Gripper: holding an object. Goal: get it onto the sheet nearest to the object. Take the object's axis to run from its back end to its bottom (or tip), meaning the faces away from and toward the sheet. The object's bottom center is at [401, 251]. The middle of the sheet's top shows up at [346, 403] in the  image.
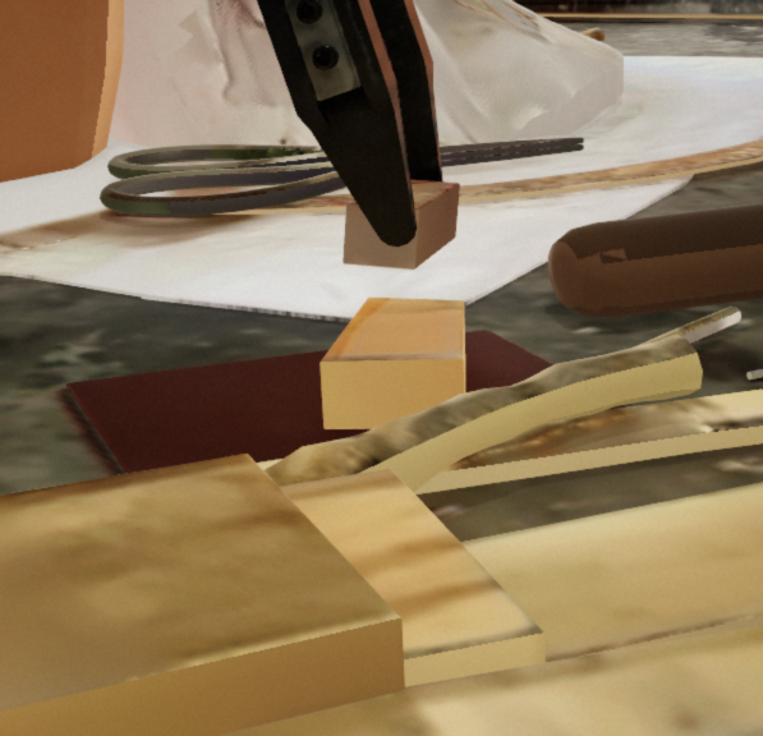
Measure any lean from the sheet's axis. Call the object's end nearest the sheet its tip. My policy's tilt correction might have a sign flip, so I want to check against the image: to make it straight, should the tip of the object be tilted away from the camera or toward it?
The tip should be tilted away from the camera.
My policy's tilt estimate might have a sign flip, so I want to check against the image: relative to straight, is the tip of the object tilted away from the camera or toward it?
The tip is tilted toward the camera.
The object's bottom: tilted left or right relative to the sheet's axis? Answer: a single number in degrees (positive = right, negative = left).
-6
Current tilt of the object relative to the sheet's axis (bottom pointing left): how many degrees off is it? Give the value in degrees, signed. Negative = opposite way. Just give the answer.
6
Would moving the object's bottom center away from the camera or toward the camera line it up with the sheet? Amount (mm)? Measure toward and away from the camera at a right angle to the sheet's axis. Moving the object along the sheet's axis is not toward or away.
away, 2.5 mm
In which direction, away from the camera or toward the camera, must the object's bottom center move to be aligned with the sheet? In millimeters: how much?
away, 2.5 mm
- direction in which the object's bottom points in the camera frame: [-0.05, 0.96, 0.27]
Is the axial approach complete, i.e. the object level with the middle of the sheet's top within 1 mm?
no
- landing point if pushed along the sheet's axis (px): [407, 403]
